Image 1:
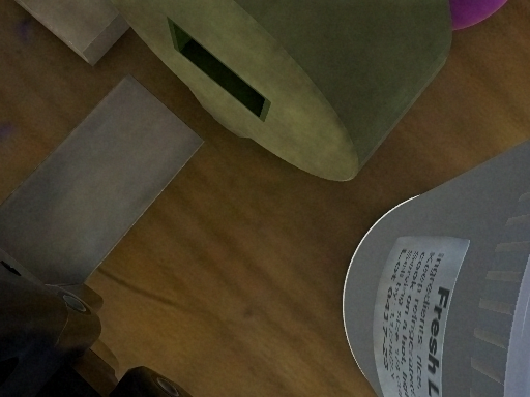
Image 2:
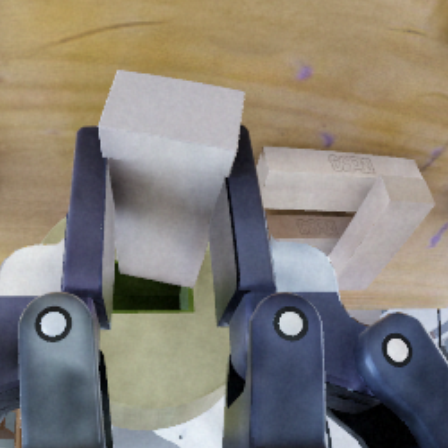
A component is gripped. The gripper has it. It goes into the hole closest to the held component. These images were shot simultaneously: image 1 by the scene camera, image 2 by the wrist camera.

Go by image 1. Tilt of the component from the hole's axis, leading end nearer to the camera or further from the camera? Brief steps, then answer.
If it were straight, the component would be seen about 84° from end-on
It's seen about 73° from end-on
Its rear end leans 84 - 73 = 11° nearer to the camera, so its leading end points further from the camera
=> further
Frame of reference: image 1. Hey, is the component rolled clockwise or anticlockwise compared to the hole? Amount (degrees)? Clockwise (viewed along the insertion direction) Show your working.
Across its leading end, its midline runs from (125, 80) to (198, 145)
Matched to the hole, that would run from (124, 84) to (199, 142)
So it's rolled about 13° clockwise
=> clockwise, 13°
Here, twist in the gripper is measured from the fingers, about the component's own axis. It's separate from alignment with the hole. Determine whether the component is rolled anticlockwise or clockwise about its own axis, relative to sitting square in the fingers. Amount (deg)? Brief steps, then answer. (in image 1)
Across its leading end, its midline runs from (125, 80) to (198, 145)
Square in the fingers, that would run from (124, 84) to (199, 143)
So it's rolled about 13° clockwise
=> clockwise, 13°
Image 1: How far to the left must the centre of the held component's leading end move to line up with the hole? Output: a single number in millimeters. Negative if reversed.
-4.1
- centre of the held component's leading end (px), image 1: (162, 113)
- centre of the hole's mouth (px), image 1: (219, 73)
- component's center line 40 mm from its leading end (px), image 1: (51, 235)
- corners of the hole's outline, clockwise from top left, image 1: (172, 22), (265, 99), (259, 117), (179, 51)
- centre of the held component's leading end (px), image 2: (161, 260)
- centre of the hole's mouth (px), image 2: (146, 285)
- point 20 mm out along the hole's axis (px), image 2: (148, 255)
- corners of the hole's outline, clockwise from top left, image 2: (106, 263), (185, 262), (189, 309), (105, 310)
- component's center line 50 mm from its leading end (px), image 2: (167, 180)
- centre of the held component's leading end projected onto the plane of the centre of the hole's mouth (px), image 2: (158, 286)
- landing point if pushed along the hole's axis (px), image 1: (206, 62)
